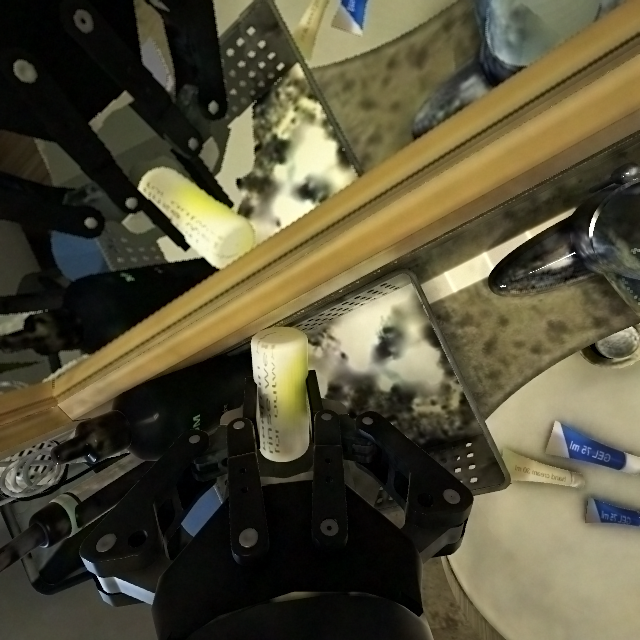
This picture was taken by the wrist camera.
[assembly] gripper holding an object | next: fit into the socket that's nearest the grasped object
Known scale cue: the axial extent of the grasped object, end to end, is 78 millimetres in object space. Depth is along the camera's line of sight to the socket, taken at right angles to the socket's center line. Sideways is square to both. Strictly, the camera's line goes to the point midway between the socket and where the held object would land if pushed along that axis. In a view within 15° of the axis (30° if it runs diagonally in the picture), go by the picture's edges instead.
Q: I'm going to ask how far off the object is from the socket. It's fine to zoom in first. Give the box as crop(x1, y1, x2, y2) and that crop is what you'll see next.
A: crop(80, 290, 340, 550)
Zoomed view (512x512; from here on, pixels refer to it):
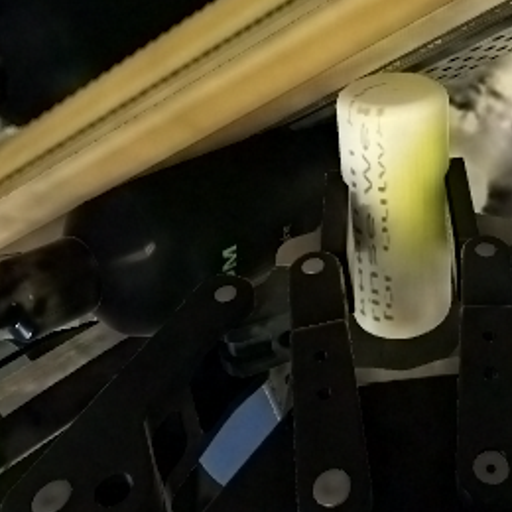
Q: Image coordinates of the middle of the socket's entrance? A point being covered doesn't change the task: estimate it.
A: [423, 339]
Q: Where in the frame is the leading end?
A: [402, 310]
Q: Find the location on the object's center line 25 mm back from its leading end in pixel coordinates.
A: [398, 245]
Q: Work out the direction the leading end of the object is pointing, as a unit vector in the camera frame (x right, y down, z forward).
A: [0.02, 0.93, 0.36]
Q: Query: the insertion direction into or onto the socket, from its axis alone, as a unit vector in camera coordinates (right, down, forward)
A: [0.44, 0.85, 0.29]
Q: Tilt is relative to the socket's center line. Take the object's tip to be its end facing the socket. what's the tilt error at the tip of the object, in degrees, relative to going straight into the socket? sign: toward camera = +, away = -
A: -13°
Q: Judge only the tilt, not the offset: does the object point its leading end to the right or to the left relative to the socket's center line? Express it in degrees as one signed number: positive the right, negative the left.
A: -21
